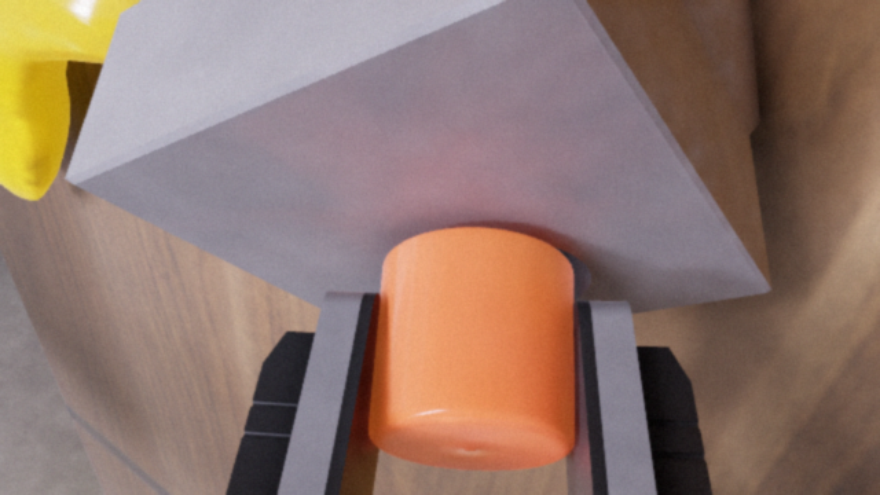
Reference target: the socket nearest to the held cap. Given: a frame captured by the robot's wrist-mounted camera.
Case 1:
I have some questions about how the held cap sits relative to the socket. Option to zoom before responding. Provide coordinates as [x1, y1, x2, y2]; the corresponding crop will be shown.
[280, 5, 770, 495]
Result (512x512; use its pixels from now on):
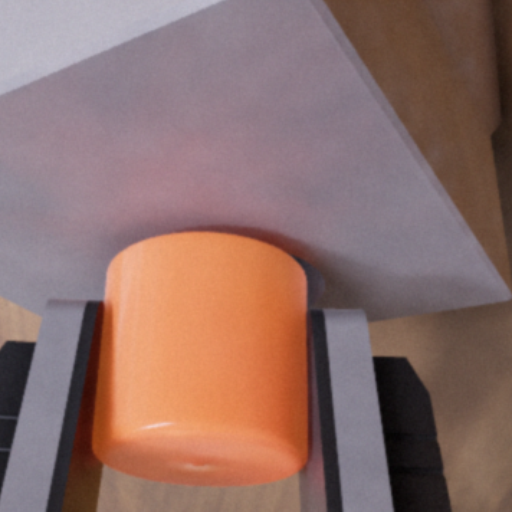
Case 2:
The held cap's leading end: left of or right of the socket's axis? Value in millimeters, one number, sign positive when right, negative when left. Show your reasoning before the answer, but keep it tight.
Leading end at (205, 282), socket at (227, 287)
Gap along the axis ≈ 2.9 mm
Pushed straight in, it lands at (206, 262)
Its miss has a component of 21.3 px left
Scale that way ≈ 7.0 px/mm
Offset = 21.3 / 7.0 = 3.0 mm
Final answer: -3.0
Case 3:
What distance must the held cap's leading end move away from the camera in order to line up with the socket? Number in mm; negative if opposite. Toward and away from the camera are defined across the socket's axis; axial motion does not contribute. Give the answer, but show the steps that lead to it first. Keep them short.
Leading end at (205, 282), socket at (227, 287)
Gap along the axis ≈ 2.9 mm
Pushed straight in, it lands at (206, 262)
Its miss has a component of 23.4 px toward the camera
Scale that way ≈ 2.93 px/mm
Offset = 23.4 / 2.93 = 8.0 mm
Final answer: +8.0
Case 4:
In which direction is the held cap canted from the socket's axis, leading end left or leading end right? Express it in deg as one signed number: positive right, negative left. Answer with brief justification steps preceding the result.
Leading end at (205, 282)
20 mm back along its center line: (200, 424)
If it were straight, that would be at (199, 427)
The difference has a component of 0.5 px right
At about 8.0 px/mm, that's 0.5 / 8.0 = 0.1 mm
Its back end leans asin(0.1 / 20) = 0° that way
Final answer: 0
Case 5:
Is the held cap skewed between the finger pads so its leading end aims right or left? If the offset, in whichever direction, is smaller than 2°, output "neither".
neither
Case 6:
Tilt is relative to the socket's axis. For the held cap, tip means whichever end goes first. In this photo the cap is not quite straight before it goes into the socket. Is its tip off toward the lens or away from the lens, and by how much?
Away from the lens, 3°
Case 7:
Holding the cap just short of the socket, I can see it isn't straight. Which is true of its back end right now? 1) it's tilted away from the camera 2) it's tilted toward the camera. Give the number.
2
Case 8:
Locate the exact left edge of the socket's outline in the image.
(131, 283)
